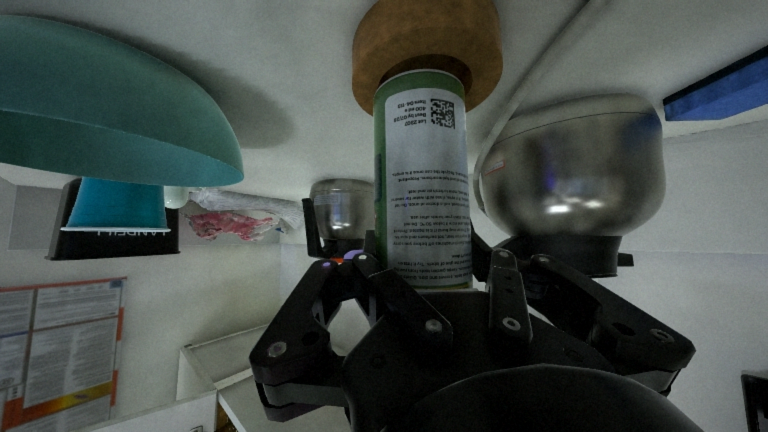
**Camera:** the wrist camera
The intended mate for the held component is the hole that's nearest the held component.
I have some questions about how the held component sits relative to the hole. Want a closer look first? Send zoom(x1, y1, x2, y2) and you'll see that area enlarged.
zoom(280, 20, 610, 350)
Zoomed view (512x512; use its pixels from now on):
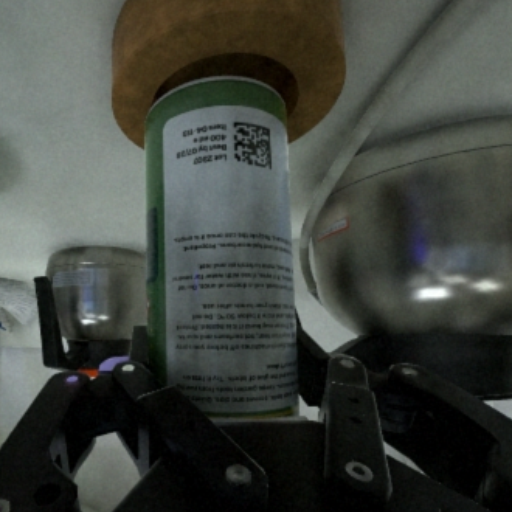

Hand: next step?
Move the held component 4 mm right and 3 mm toward the camera. Then push it straight in.

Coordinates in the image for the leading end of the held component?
[213, 123]

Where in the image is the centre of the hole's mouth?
[222, 111]

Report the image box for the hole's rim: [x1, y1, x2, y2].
[151, 53, 298, 149]

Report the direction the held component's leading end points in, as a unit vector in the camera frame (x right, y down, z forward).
[-0.01, -1.00, 0.08]

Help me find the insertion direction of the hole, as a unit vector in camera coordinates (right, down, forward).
[-0.01, -1.00, 0.09]

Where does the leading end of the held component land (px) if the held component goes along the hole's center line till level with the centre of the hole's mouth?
[212, 116]

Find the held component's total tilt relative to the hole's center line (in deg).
1 degree
